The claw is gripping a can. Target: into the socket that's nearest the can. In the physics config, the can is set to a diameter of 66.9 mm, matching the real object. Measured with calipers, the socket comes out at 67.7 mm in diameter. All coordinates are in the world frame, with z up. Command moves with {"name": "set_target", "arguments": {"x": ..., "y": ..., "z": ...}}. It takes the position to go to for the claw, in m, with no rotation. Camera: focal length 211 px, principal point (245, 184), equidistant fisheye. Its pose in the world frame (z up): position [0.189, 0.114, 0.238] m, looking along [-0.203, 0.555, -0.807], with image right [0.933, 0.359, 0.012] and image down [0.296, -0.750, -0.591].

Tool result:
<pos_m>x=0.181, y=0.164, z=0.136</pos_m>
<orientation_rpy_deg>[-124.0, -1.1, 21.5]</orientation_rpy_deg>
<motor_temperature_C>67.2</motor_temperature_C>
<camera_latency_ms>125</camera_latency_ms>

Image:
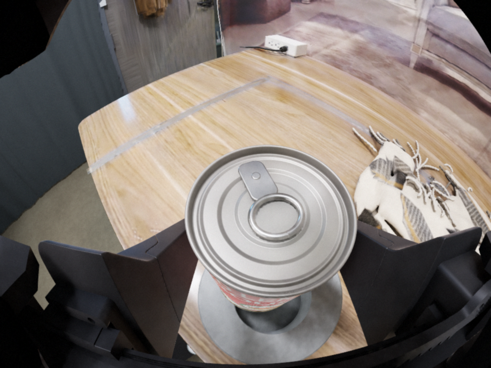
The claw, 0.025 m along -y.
{"name": "set_target", "arguments": {"x": 0.181, "y": 0.139, "z": 0.136}}
